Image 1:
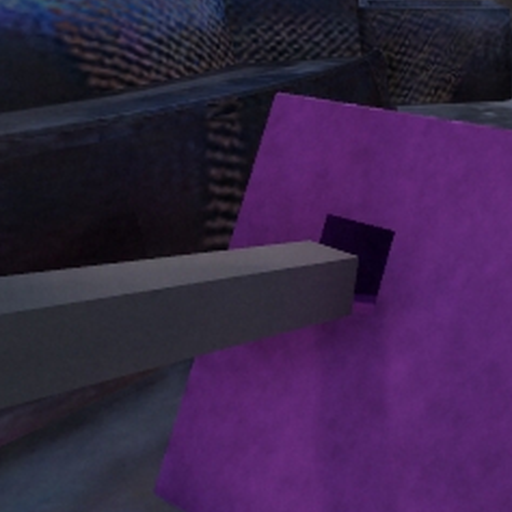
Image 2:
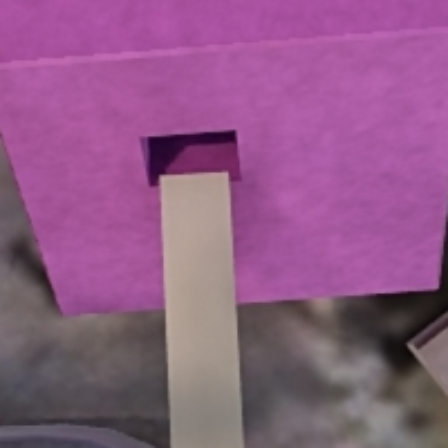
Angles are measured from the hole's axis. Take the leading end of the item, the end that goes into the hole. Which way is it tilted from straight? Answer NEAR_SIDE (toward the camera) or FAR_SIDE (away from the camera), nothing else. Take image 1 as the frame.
NEAR_SIDE
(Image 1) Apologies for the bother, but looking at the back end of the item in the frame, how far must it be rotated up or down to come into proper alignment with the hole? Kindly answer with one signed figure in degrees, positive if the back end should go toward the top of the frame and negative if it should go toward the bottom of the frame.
+12°
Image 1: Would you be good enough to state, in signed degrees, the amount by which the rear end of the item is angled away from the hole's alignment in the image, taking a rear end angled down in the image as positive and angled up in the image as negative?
+12°
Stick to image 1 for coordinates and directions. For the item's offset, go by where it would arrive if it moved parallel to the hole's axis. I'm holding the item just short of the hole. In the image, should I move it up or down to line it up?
up
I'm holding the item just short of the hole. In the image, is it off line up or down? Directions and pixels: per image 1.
down
